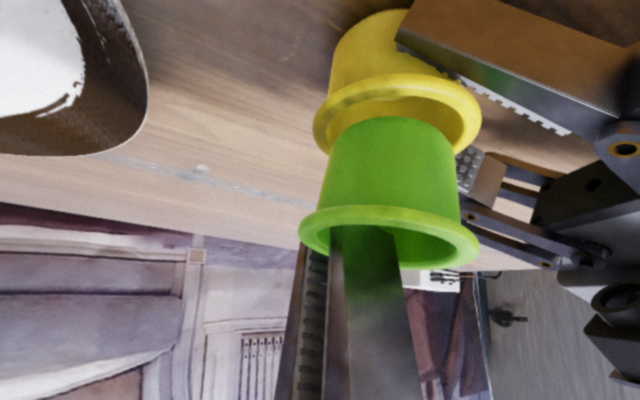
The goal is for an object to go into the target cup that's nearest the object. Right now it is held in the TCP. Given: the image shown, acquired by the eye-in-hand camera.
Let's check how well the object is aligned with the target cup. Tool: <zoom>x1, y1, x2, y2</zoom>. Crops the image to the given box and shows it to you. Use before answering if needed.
<zoom>180, 0, 480, 300</zoom>
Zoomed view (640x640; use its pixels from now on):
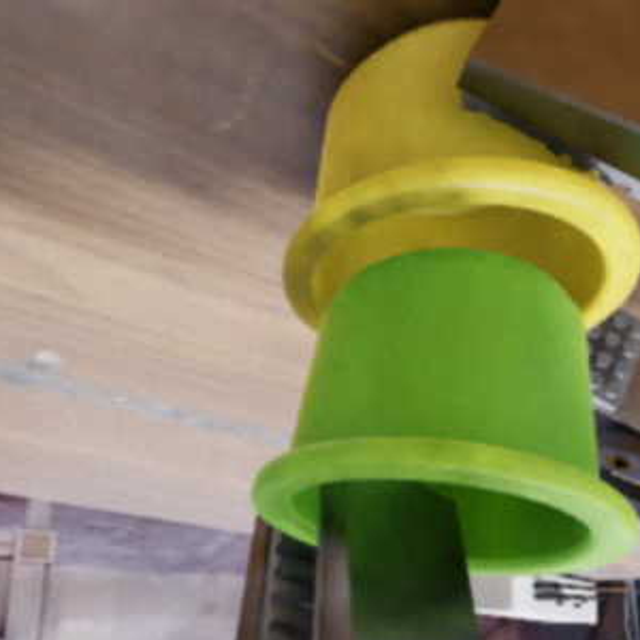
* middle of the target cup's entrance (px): (451, 298)
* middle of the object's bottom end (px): (448, 322)
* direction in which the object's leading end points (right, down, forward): [0.16, -0.91, 0.39]
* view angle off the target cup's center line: 60 degrees
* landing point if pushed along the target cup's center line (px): (448, 296)
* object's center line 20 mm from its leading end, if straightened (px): (448, 443)
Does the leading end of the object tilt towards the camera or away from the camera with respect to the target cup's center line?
away
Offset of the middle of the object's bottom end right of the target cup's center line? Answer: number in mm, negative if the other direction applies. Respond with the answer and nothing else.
-0.5
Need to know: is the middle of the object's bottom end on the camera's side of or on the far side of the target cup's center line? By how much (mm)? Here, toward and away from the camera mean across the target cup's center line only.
0.6 mm to the camera's side
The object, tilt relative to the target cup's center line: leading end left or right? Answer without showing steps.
right
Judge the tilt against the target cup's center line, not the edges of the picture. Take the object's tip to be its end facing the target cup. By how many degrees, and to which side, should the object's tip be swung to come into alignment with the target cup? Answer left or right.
4 degrees, left
